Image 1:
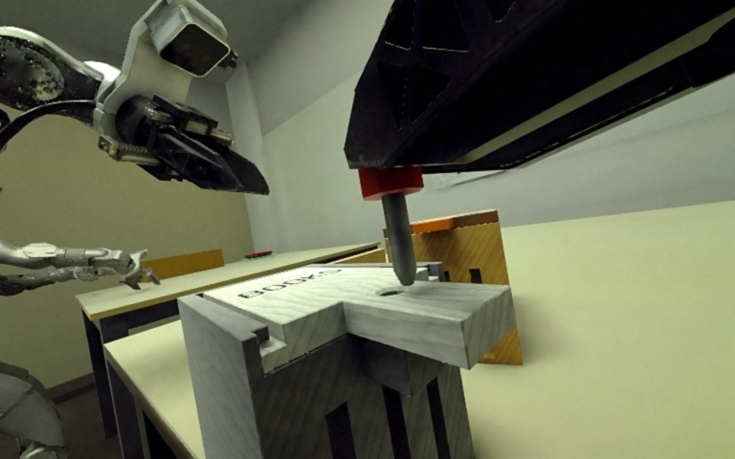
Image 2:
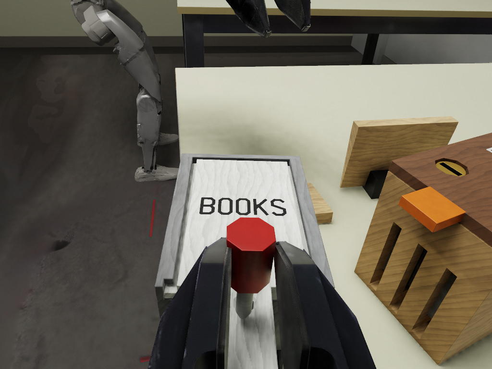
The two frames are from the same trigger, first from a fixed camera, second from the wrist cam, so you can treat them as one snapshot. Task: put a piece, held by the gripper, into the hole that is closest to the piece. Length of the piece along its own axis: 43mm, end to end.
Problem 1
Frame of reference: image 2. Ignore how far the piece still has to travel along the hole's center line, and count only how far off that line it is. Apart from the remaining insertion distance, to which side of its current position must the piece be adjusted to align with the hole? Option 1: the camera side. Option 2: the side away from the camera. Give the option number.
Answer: 2

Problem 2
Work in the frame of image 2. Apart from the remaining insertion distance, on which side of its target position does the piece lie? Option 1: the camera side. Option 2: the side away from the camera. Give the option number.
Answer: 1
